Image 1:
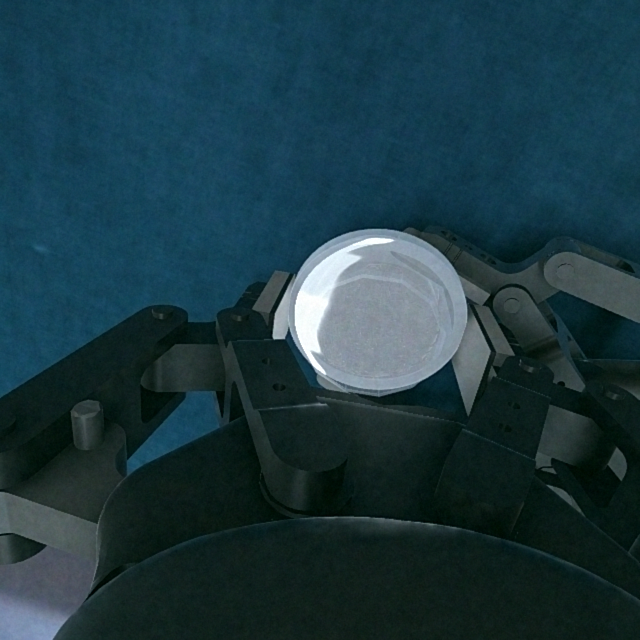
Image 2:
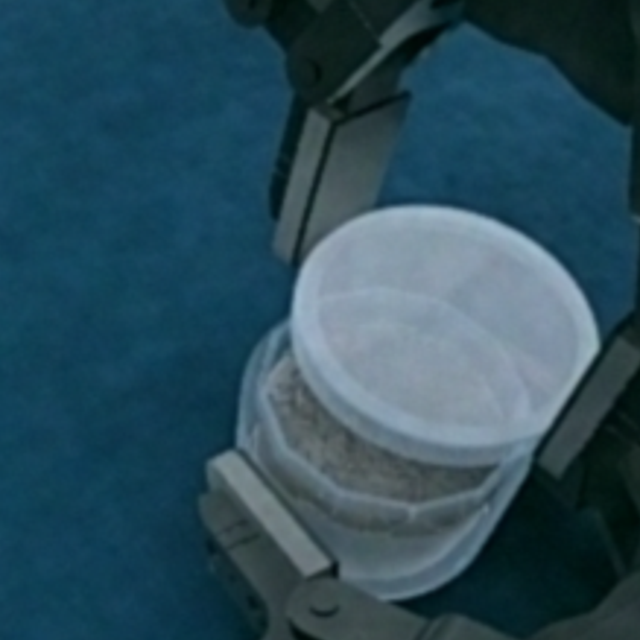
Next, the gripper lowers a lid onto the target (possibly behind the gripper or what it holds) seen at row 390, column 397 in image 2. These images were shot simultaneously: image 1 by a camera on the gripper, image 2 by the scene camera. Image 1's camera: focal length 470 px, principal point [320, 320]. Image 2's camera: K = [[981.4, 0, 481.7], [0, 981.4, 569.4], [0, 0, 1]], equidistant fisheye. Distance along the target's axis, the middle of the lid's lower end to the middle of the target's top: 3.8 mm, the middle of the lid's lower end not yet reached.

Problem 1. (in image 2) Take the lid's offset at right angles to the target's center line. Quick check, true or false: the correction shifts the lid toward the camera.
True
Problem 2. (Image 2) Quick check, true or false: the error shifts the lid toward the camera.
False
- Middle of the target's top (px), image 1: [371, 340]
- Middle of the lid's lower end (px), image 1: [375, 310]
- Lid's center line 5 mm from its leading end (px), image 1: [375, 318]
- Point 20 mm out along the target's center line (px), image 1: [369, 371]
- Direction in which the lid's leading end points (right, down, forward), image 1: [0.13, -0.52, 0.84]
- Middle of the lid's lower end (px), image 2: [443, 336]
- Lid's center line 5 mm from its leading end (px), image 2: [449, 320]
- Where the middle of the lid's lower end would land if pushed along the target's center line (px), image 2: [438, 348]
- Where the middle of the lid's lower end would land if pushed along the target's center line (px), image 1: [375, 305]
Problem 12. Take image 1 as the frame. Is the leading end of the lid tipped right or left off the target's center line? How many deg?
0°
